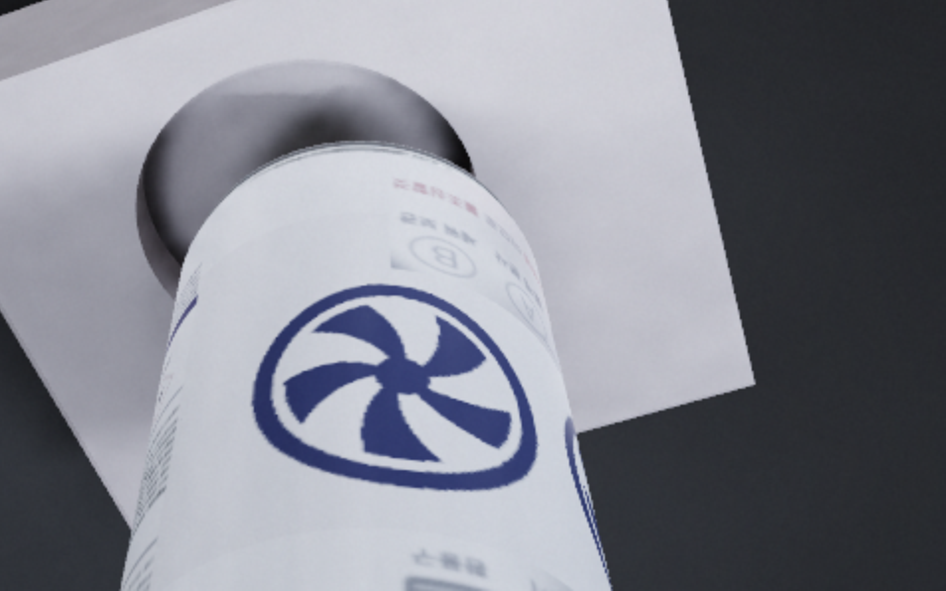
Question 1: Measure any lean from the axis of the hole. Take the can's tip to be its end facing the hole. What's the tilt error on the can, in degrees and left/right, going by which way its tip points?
2° right
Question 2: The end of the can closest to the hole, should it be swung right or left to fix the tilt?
It should be swung left.
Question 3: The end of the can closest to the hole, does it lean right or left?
It leans right.
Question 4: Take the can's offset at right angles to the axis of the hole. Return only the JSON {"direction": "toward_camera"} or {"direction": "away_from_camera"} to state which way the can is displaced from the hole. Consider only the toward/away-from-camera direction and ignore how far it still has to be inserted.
{"direction": "away_from_camera"}
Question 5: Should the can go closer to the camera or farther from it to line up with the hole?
Closer
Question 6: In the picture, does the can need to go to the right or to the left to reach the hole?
It needs to go to the left.
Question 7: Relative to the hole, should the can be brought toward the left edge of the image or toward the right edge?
It should be brought toward the left edge.
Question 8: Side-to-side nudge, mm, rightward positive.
-8.3 mm
